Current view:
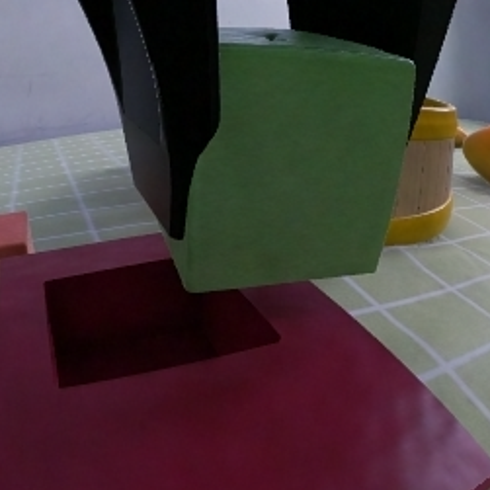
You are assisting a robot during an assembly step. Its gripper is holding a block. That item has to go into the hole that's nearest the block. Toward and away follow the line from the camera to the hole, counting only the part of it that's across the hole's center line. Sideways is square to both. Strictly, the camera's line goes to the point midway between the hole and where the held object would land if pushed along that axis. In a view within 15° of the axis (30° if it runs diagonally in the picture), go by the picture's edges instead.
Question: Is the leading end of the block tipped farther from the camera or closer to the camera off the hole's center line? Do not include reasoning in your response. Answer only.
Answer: farther

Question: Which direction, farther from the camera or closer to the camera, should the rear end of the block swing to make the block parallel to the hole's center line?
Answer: farther

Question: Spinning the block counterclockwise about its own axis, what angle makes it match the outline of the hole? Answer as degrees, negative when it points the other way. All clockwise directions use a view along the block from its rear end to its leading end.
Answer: 6

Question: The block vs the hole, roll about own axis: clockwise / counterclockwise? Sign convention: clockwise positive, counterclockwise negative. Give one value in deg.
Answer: 6

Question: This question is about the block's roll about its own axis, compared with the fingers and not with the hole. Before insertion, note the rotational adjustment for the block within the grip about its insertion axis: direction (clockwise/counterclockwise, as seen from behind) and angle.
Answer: Counterclockwise, 7°

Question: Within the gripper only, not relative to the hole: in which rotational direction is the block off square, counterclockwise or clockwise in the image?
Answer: Clockwise

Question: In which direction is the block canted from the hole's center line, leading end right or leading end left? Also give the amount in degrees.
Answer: left, 4°

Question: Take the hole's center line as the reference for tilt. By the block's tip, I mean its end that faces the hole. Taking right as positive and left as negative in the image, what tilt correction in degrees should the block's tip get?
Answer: 4°

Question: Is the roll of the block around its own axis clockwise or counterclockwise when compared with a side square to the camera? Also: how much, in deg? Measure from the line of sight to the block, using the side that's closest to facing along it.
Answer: counterclockwise, 26°
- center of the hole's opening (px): (146, 306)
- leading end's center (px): (253, 227)
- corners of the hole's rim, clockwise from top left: (40, 279), (202, 252), (286, 341), (54, 389)
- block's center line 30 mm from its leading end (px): (263, 58)
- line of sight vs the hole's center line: 59°

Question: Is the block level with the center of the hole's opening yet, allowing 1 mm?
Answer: no
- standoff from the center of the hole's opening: 13.4 mm
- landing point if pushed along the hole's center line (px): (249, 293)
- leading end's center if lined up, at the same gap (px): (143, 240)
